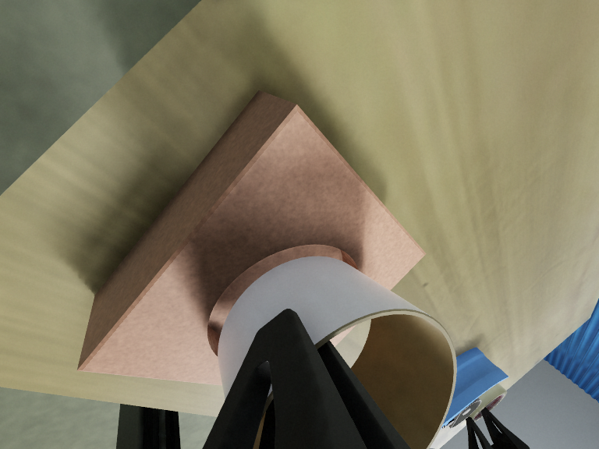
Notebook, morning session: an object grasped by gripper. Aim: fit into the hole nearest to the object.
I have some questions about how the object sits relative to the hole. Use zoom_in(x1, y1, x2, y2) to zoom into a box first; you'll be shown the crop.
zoom_in(130, 169, 410, 449)
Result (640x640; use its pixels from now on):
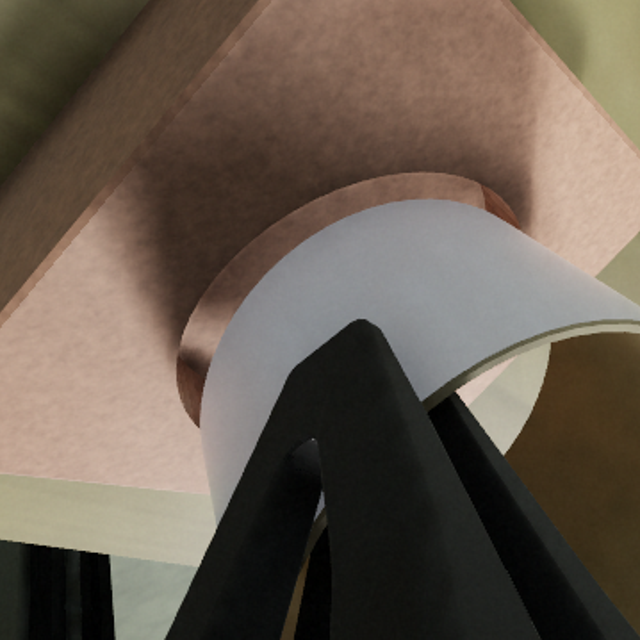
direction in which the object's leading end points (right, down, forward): [-0.39, -0.22, 0.89]
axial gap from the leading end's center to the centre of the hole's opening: 12.7 mm
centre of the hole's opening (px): [369, 327]
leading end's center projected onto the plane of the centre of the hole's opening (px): [374, 336]
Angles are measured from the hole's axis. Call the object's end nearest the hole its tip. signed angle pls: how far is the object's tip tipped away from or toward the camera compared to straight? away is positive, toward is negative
+17°
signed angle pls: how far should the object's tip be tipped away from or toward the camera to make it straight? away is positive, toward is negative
-17°
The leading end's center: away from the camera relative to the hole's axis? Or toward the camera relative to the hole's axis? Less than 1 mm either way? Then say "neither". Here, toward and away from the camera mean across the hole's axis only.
away
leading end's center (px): [399, 382]
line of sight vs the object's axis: 43°
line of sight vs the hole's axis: 54°
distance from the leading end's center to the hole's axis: 3.9 mm
